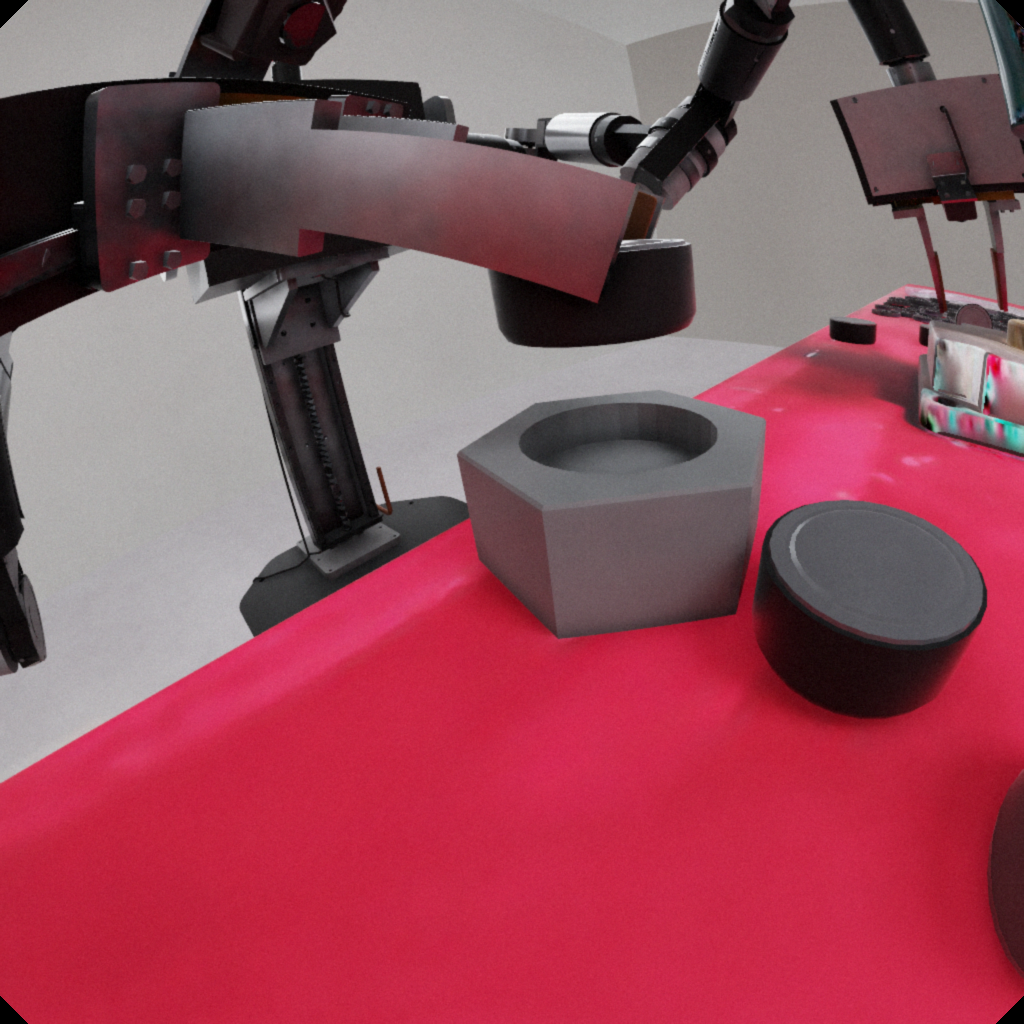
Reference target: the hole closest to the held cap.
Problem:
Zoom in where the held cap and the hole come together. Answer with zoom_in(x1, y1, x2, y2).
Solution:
zoom_in(490, 190, 830, 530)
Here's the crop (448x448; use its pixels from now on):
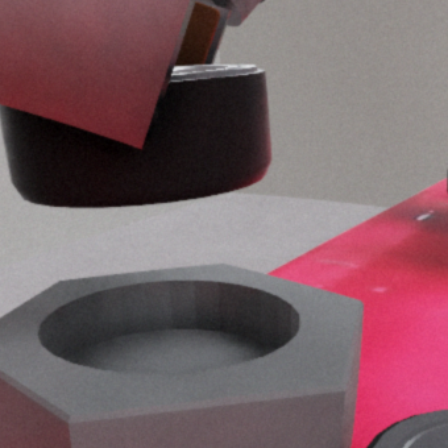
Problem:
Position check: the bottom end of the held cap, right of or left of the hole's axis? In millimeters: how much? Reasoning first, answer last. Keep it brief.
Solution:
Bottom at [142, 176], hole at [168, 318]
Gap along the axis ≈ 18.6 mm
Pushed straight in, it lands at [154, 306]
Its miss has a component of 13.9 px left
Scale that way ≈ 7.19 px/mm
Offset = 13.9 / 7.19 = 1.9 mm
Answer: Left, 1.9 mm
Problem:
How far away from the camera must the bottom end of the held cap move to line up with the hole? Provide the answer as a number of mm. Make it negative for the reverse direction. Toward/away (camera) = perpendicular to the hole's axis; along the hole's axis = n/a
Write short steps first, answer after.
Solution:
Bottom at [142, 176], hole at [168, 318]
Gap along the axis ≈ 18.6 mm
Pushed straight in, it lands at [154, 306]
Its miss has a component of 12.6 px away from the camera
Scale that way ≈ 2.37 px/mm
Offset = 12.6 / 2.37 = 5.3 mm
Answer: -5.3
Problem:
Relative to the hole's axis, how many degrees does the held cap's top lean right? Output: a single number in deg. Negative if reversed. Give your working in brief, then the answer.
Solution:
Bottom at [142, 176]
10 mm back along its center line: [133, 103]
If it were straight, that would be at [134, 103]
The difference has a component of 0.9 px left
At about 7.67 px/mm, that's 0.9 / 7.67 = 0.1 mm
Its top leans asin(0.1 / 10) = 1° that way, so its bottom points right
Answer: -1
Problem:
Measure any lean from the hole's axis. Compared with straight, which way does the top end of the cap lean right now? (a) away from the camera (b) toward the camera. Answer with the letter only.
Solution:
b
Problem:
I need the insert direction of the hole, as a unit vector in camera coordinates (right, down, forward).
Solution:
[0.14, 0.87, 0.47]
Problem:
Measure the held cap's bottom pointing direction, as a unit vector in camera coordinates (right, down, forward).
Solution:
[0.17, 0.83, 0.53]
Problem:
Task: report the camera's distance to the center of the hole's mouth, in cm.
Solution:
8.7 cm
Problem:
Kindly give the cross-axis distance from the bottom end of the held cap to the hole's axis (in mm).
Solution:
5.7 mm
